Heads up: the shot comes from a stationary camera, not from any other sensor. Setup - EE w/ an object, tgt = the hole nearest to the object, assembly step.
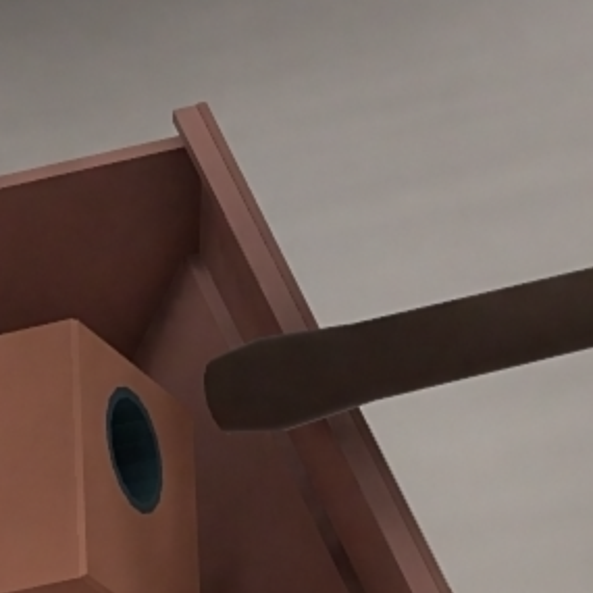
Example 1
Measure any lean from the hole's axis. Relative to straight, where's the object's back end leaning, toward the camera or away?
It's leaning toward the camera.

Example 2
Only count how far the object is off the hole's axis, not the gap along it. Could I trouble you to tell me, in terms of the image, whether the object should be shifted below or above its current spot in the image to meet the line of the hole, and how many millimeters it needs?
Below, 3 mm

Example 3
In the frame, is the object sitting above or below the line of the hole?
Above
